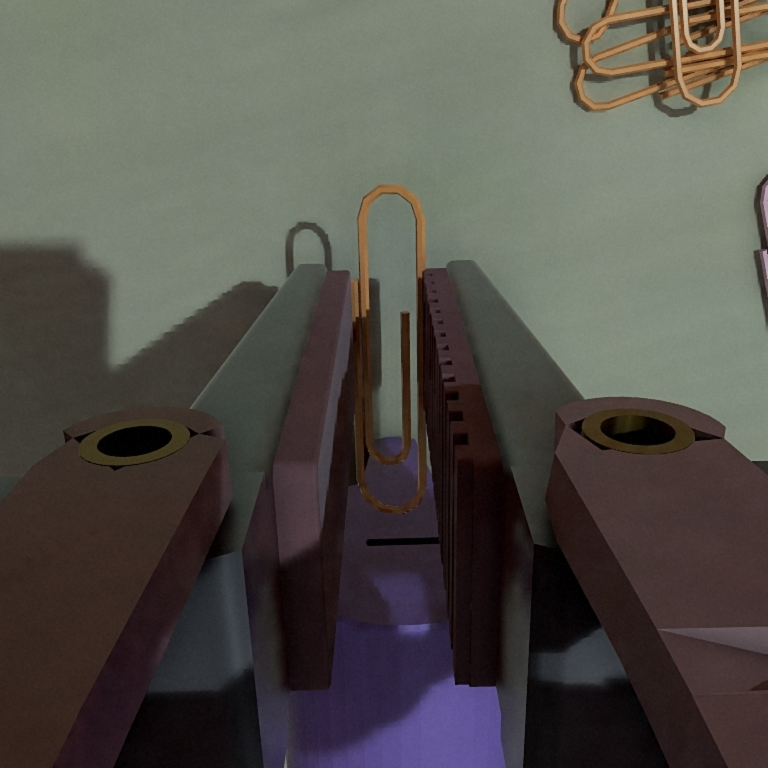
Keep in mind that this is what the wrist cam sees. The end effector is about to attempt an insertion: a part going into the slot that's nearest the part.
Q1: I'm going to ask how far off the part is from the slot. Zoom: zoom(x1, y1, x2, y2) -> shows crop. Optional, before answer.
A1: zoom(200, 250, 530, 580)
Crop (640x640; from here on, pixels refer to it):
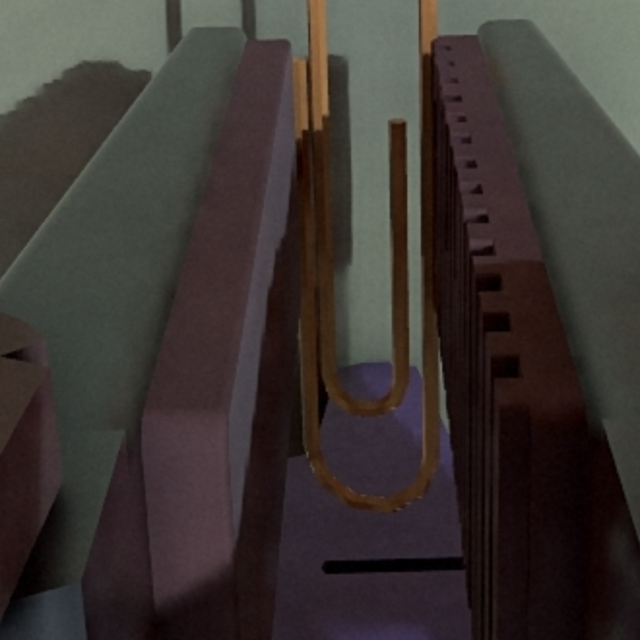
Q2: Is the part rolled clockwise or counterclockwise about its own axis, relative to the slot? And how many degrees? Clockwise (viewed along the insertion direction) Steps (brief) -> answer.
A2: Across its leading end, its midline runs from (326, 505) to (419, 515)
Matched to the slot, that would run from (324, 512) to (420, 508)
So it's rolled about 16° clockwise
So: Clockwise, 16 degrees
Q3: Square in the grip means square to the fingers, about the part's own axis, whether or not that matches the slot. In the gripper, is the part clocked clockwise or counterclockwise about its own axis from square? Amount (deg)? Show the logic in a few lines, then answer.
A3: Across its leading end, its midline runs from (326, 505) to (419, 515)
Square in the fingers, that would run from (324, 511) to (420, 509)
So it's rolled about 15° clockwise
So: Clockwise, 15 degrees
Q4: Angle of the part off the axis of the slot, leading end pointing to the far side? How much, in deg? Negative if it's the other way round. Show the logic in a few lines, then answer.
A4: If it were straight, the part would be seen about 59° from end-on
It's seen about 60° from end-on
Its back end leans 60 - 59 = 1° to the far side, so its leading end points to the near side
So: -1
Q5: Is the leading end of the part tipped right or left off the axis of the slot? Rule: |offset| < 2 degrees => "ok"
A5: ok
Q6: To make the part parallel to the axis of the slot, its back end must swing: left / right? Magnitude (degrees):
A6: 0 degrees
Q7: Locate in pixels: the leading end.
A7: (372, 510)
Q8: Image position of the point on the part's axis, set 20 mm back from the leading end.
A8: (366, 263)
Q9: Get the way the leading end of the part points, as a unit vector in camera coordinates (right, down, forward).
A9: [0.02, 0.93, 0.36]
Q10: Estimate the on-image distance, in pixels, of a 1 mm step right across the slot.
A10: 13.1
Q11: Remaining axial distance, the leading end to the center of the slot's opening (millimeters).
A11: 4.7 mm
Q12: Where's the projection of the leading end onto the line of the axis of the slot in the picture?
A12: (393, 512)
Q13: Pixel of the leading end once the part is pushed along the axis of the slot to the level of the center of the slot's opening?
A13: (373, 563)
